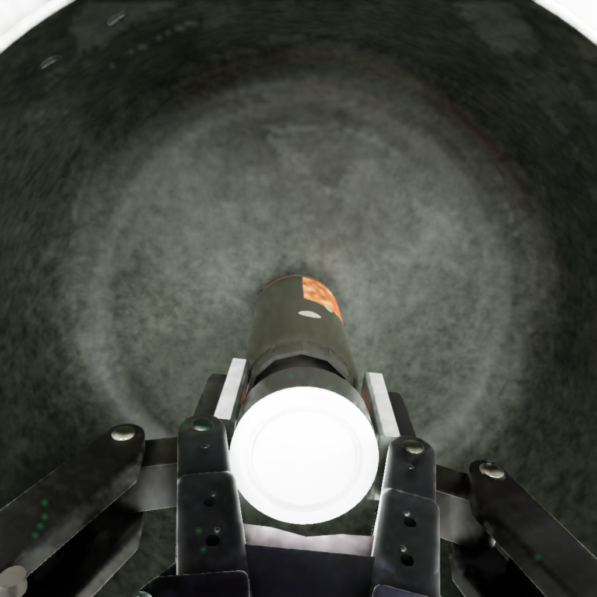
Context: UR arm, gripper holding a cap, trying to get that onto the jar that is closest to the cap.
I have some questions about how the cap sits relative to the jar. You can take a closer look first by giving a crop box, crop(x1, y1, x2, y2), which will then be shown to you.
crop(180, 320, 430, 570)
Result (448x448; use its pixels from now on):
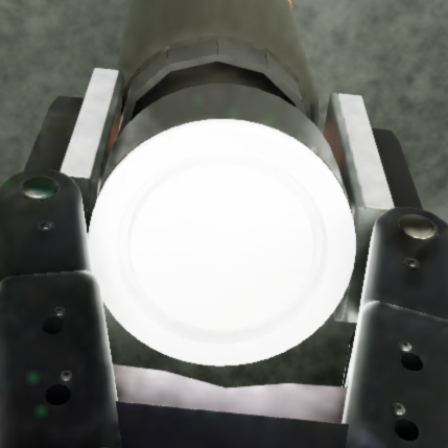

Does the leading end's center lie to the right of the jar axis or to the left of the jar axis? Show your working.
Leading end at (220, 196), jar at (214, 143)
Gap along the axis ≈ 10.3 mm
Pushed straight on, it lands at (219, 163)
Its miss has a component of 4.0 px to the right
Scale that way ≈ 5.46 px/mm
Offset = 4.0 / 5.46 = 0.7 mm
=> right

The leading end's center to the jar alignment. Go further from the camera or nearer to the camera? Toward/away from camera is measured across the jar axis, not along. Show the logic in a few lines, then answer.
Leading end at (220, 196), jar at (214, 143)
Gap along the axis ≈ 10.3 mm
Pushed straight on, it lands at (219, 163)
Its miss has a component of 20.4 px further from the camera
Scale that way ≈ 4.79 px/mm
Offset = 20.4 / 4.79 = 4.3 mm
=> nearer

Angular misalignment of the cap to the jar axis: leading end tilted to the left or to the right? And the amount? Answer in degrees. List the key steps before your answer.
Leading end at (220, 196)
10 mm back along its center line: (221, 226)
If it were straight, that would be at (222, 232)
The difference has a component of 0.8 px to the left
At about 6.22 px/mm, that's 0.8 / 6.22 = 0.1 mm
Its rear end leans asin(0.1 / 10) = 1° that way, so its leading end points to the right
=> right, 1°

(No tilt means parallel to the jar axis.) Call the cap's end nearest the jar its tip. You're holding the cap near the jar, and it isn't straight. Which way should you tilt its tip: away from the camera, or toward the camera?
toward

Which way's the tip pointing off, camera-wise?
Away from the camera.
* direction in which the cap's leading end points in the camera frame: [0.00, -0.21, 0.98]
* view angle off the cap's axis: 28°
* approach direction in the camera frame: [-0.02, -0.31, 0.95]
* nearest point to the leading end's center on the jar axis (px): (215, 174)
